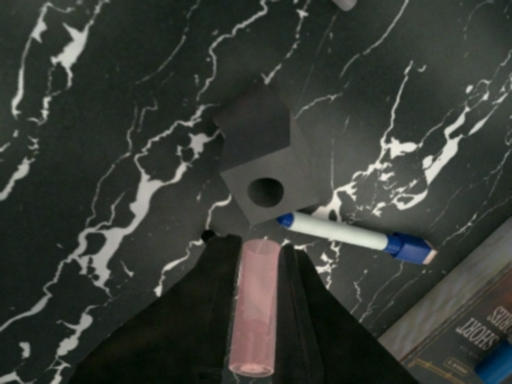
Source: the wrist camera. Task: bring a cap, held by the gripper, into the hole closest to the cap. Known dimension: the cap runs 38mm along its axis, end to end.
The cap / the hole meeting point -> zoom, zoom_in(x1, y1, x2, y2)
zoom_in(100, 74, 410, 384)
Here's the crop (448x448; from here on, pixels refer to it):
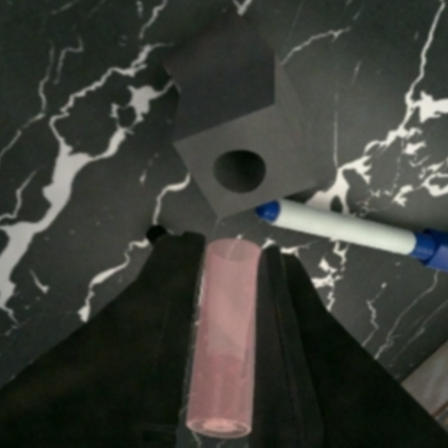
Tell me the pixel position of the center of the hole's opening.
(239, 171)
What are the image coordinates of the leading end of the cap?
(234, 250)
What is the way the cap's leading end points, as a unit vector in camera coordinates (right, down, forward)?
[0.08, -0.84, 0.54]
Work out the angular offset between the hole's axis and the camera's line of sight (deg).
36
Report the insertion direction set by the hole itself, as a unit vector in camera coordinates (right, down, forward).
[0.05, -0.58, 0.81]
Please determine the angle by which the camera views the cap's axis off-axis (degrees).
63
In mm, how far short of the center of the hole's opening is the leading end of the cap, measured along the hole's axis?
33 mm
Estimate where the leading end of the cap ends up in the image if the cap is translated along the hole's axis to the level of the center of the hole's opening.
(240, 162)
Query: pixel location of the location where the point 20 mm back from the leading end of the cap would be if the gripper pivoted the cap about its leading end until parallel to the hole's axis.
(230, 317)
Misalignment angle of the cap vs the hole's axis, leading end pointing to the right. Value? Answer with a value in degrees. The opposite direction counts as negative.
1
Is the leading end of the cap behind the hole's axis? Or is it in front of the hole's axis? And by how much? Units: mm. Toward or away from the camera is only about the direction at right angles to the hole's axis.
3 mm in front
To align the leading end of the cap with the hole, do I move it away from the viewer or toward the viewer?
away
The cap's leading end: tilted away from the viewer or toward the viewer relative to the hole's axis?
toward
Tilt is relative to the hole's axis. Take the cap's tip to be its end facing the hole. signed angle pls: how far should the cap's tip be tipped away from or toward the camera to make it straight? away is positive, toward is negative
+22°
